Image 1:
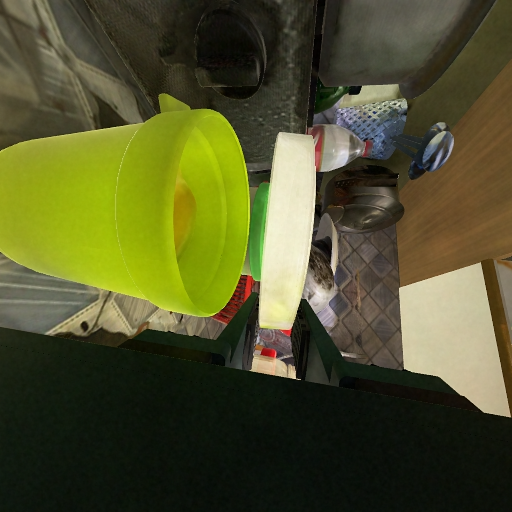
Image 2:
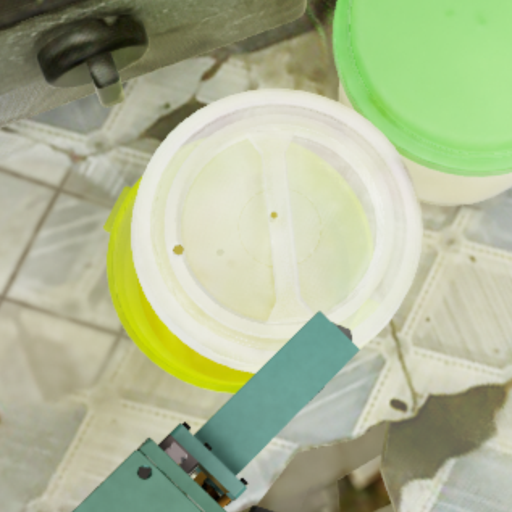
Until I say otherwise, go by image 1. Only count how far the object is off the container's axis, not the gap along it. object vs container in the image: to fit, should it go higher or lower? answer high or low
high
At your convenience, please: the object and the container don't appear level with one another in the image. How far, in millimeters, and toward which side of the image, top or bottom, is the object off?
Toward the bottom, 7 mm
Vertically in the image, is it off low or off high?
Low
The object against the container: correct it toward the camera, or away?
toward the camera
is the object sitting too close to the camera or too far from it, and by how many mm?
too far from the camera, 17 mm
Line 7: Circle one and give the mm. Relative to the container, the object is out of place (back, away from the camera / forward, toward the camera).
Back, away from the camera, 17 mm
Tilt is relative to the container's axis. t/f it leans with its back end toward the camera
false
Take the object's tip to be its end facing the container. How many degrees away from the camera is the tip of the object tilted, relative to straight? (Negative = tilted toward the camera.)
-6°
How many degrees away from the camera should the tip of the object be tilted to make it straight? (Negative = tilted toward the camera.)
6°
